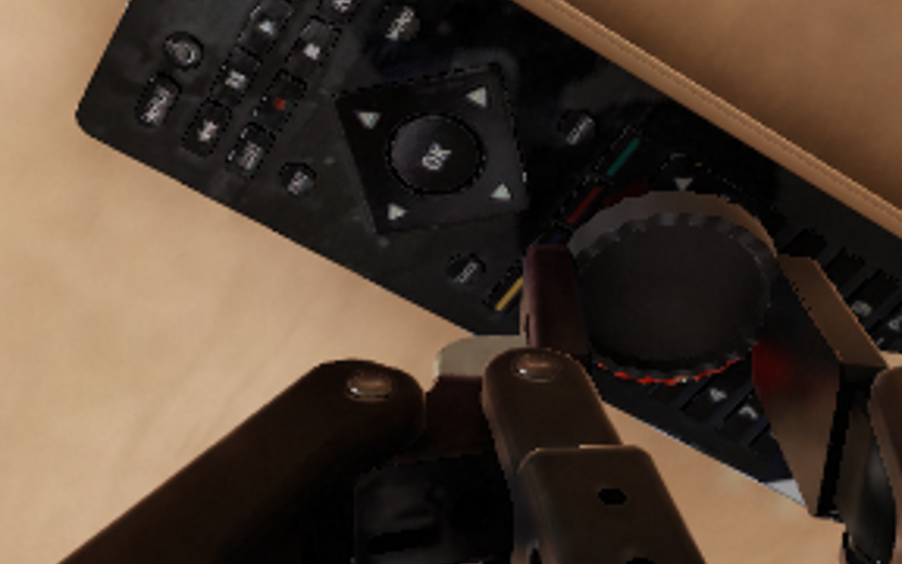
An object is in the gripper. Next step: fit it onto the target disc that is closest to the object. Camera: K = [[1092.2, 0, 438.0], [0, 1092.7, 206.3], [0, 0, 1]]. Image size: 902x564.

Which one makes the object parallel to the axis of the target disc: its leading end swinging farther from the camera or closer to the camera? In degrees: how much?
farther, 5°

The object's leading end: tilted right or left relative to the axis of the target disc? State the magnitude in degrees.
right, 2°

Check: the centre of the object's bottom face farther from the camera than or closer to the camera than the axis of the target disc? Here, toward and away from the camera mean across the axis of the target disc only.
closer

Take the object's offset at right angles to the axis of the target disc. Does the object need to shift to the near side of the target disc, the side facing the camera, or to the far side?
far
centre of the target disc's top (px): (671, 306)
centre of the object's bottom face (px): (664, 275)
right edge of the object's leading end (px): (775, 255)
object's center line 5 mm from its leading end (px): (668, 297)
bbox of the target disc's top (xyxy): [567, 219, 776, 385]
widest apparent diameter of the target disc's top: 211 px
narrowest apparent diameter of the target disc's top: 164 px
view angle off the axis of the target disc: 38°
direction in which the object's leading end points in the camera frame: [0.05, -0.60, 0.80]
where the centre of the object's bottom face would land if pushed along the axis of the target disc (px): (661, 260)
